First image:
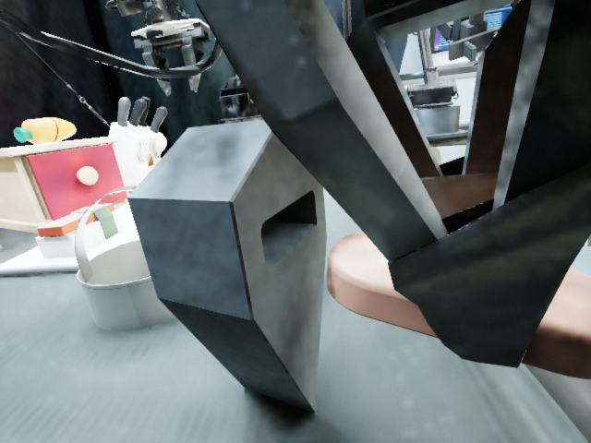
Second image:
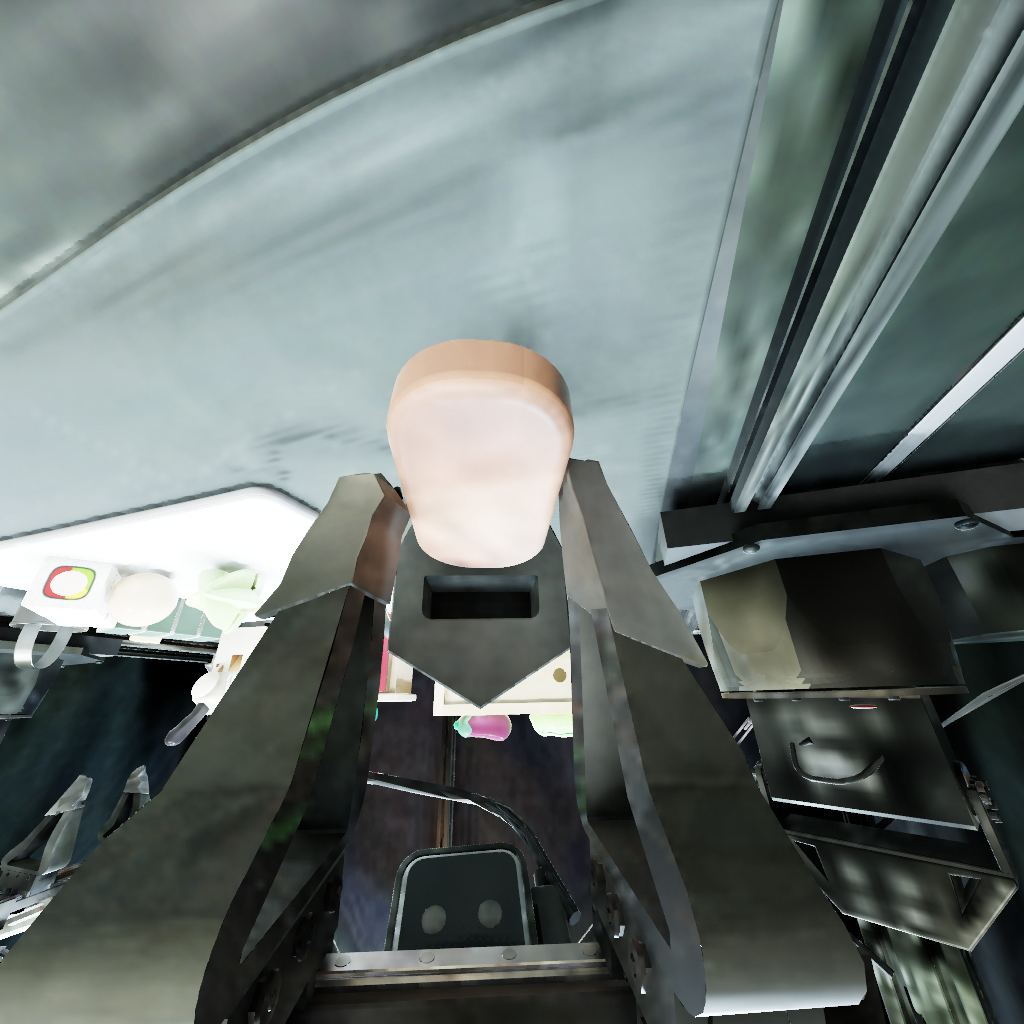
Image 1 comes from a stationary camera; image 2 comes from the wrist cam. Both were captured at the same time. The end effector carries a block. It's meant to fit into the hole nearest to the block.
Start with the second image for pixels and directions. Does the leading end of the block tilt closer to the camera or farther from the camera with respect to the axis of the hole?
closer

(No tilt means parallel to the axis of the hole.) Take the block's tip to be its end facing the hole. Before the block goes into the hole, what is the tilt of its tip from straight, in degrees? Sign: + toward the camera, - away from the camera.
+7°

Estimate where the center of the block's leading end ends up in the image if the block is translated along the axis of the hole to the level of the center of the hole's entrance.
(481, 566)

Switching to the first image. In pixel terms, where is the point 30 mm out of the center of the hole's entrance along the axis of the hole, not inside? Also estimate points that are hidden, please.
(393, 231)

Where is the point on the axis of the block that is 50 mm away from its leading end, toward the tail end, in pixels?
(530, 302)

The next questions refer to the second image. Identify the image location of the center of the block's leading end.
(481, 553)

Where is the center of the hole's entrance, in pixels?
(481, 596)

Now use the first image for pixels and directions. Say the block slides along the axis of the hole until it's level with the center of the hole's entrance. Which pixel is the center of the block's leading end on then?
(296, 253)

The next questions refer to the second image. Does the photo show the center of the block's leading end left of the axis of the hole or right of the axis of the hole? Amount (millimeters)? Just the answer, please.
right, 0.1 mm

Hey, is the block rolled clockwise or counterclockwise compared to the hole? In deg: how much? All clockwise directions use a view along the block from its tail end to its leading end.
clockwise, 2 degrees

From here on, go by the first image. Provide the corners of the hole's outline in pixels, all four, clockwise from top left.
(259, 224), (314, 188), (317, 224), (266, 272)

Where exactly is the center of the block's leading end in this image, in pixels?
(332, 257)

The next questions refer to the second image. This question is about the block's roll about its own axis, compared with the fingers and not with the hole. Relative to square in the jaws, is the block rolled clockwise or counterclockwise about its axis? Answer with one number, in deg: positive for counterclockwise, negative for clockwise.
-1

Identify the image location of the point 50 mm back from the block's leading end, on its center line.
(482, 436)

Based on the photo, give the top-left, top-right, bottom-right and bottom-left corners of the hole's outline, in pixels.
(424, 575), (537, 575), (540, 617), (420, 619)

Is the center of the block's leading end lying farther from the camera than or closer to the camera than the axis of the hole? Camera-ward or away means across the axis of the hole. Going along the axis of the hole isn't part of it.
farther

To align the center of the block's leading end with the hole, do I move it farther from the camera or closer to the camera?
closer

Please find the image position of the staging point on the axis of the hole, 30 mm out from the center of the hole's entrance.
(481, 567)

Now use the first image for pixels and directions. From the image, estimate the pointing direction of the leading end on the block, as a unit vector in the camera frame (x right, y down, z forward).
[-0.90, -0.17, 0.40]

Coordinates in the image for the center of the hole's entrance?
(293, 224)
